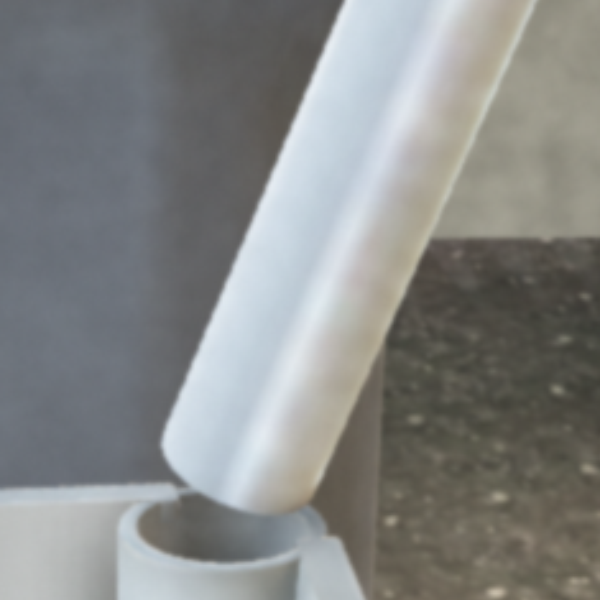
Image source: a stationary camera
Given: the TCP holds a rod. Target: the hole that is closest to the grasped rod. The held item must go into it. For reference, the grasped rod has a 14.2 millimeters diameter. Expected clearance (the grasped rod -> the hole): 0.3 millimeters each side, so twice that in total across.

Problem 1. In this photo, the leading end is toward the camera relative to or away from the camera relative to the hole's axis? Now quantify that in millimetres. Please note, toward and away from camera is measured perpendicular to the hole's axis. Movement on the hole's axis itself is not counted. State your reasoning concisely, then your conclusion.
Leading end at (236, 467), hole at (223, 525)
Gap along the axis ≈ 3.8 mm
Pushed straight in, it lands at (235, 507)
Its miss has a component of 18.6 px away from the camera
Scale that way ≈ 4.63 px/mm
Offset = 18.6 / 4.63 = 4.0 mm
So: 4.0 mm away
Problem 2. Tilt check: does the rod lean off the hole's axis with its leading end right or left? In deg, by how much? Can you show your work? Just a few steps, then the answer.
Leading end at (236, 467)
30 mm back along its center line: (360, 183)
If it were straight, that would be at (245, 143)
The difference has a component of 115.8 px right
At about 11.85 px/mm, that's 115.8 / 11.85 = 9.8 mm
Its upper end leans asin(9.8 / 30) = 19° that way, so its leading end points left
So: 19 degrees left
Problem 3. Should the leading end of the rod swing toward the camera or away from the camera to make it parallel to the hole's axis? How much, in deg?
8 degrees toward
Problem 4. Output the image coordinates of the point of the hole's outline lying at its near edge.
(222, 562)
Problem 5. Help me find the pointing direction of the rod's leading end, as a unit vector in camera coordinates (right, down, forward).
[-0.39, 0.80, 0.45]
